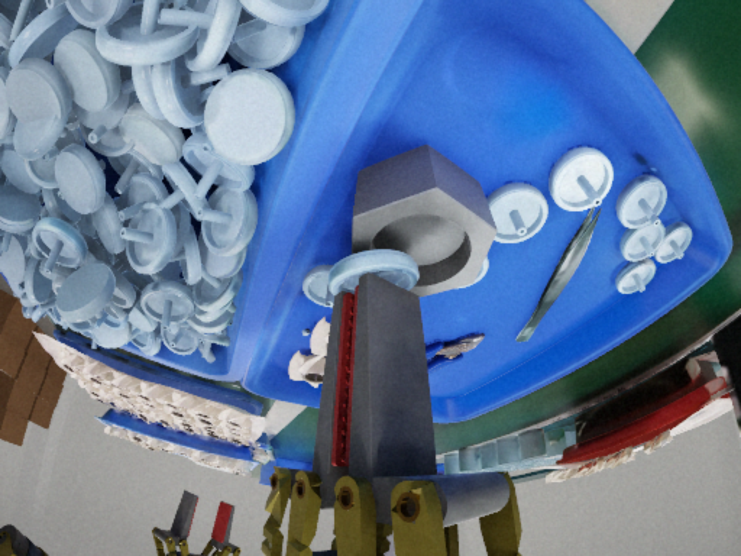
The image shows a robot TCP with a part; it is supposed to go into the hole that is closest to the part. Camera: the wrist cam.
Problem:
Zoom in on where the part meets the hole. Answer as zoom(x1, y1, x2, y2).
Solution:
zoom(160, 70, 530, 440)
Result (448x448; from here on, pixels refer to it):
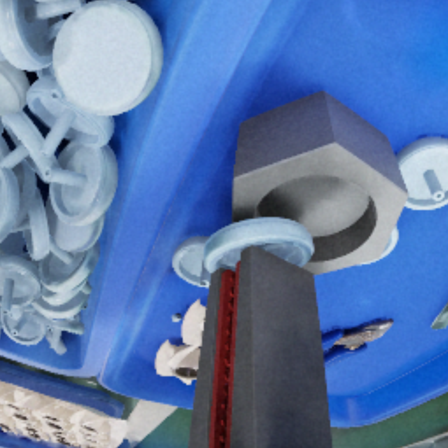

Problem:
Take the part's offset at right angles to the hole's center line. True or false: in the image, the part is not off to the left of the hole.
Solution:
False

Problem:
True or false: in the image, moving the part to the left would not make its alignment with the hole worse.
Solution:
False

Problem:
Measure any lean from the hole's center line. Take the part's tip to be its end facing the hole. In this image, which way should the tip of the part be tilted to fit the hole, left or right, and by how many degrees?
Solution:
Right, 8 degrees

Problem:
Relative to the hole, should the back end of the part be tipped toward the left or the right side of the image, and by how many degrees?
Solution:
Toward the left side, 8 degrees

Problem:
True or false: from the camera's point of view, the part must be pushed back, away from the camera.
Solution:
False

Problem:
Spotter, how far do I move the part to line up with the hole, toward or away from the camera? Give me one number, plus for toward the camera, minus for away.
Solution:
+1.7 mm

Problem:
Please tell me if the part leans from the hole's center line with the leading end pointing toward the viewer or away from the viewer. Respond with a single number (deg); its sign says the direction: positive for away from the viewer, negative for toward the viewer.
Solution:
-17

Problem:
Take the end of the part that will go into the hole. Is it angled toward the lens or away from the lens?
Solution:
Toward the lens
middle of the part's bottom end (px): [256, 241]
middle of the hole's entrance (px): [315, 223]
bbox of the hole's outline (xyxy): [253, 175, 376, 262]
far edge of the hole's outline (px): [313, 262]
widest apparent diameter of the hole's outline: 124 px
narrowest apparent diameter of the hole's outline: 86 px
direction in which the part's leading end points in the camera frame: [-0.13, -0.91, 0.39]
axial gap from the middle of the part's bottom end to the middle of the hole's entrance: 5.4 mm
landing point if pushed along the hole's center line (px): [257, 228]
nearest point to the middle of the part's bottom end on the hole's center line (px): [317, 236]
